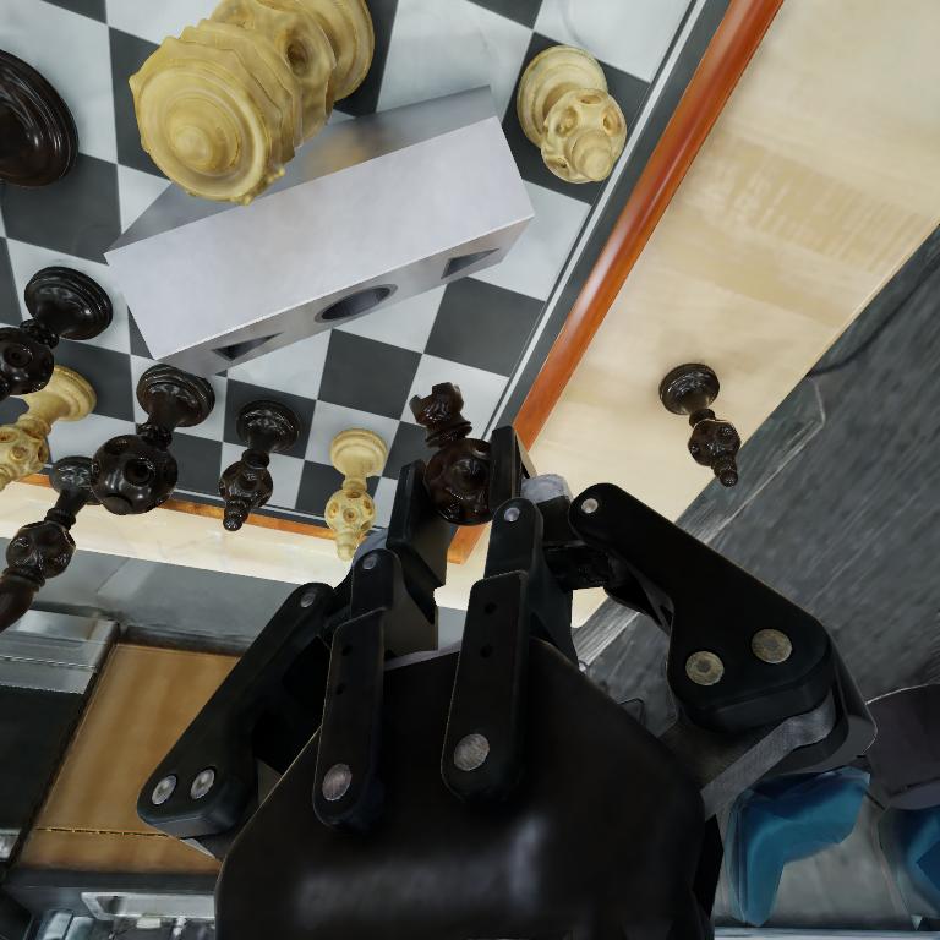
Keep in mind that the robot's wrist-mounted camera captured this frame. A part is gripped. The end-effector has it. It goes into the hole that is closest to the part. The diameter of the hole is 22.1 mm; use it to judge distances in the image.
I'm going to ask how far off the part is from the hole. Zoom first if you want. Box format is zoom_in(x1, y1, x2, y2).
zoom_in(220, 130, 570, 480)
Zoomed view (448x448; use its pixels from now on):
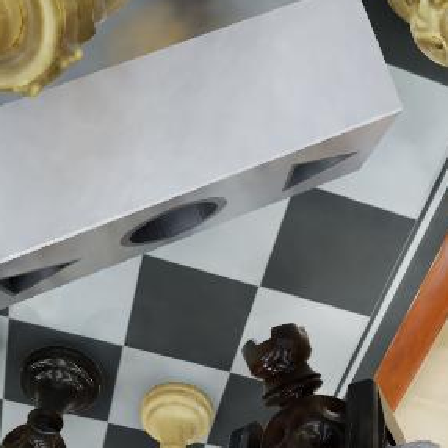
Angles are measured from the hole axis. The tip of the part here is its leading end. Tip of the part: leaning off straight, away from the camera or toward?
Away
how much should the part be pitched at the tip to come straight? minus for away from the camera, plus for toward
+14.9°
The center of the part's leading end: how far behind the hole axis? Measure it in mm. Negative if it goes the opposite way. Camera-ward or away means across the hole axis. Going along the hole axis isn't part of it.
2.6
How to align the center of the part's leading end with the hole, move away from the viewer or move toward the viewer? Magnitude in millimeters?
Toward, 2.6 mm
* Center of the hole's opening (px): [174, 223]
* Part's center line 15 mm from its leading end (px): [294, 392]
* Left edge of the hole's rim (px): [129, 241]
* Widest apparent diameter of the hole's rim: 94 px
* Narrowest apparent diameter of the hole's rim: 22 px
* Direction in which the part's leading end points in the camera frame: [-0.37, -0.92, 0.15]
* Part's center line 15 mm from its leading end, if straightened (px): [296, 393]
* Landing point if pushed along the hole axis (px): [217, 207]
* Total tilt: 15.0°
